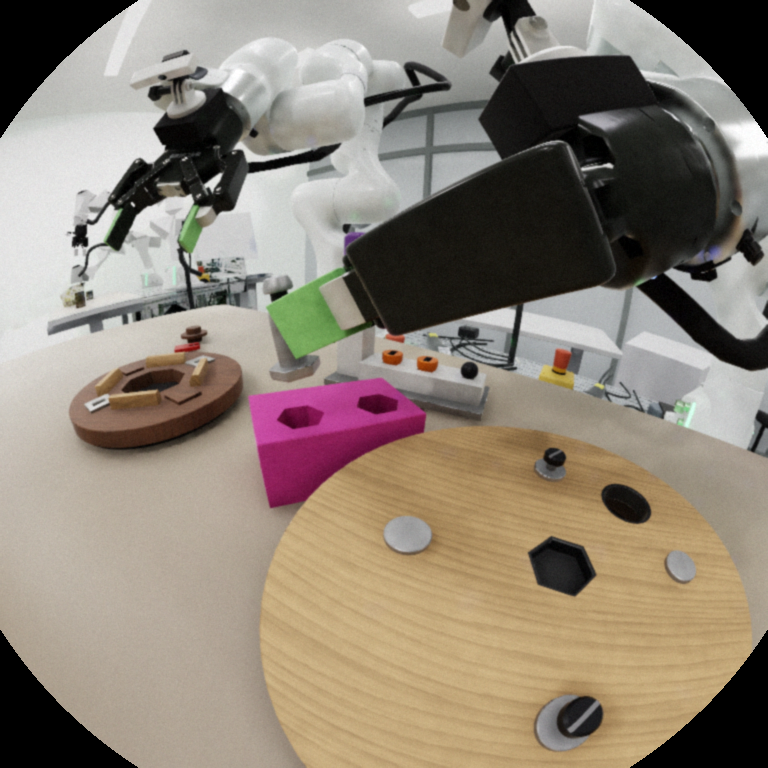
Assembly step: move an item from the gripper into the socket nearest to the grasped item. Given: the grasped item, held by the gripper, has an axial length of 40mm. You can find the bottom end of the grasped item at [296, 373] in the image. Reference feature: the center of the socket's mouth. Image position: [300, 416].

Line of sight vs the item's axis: 72 degrees
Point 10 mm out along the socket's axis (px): [299, 396]
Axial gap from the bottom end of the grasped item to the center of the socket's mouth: 23.4 mm
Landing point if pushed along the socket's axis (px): [300, 422]
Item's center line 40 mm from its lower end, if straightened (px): [294, 275]
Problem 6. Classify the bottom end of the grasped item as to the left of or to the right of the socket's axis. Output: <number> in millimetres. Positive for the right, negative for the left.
-0.6
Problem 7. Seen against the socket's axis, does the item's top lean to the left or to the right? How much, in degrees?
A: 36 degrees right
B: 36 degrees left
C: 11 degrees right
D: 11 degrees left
D
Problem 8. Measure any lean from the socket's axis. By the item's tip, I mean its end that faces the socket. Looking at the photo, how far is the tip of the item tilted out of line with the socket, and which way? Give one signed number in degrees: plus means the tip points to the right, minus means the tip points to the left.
11°
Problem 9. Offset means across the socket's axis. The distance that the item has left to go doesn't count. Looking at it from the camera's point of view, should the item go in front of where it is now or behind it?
behind
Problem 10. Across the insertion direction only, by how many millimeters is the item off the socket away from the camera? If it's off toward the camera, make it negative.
-5.7 mm
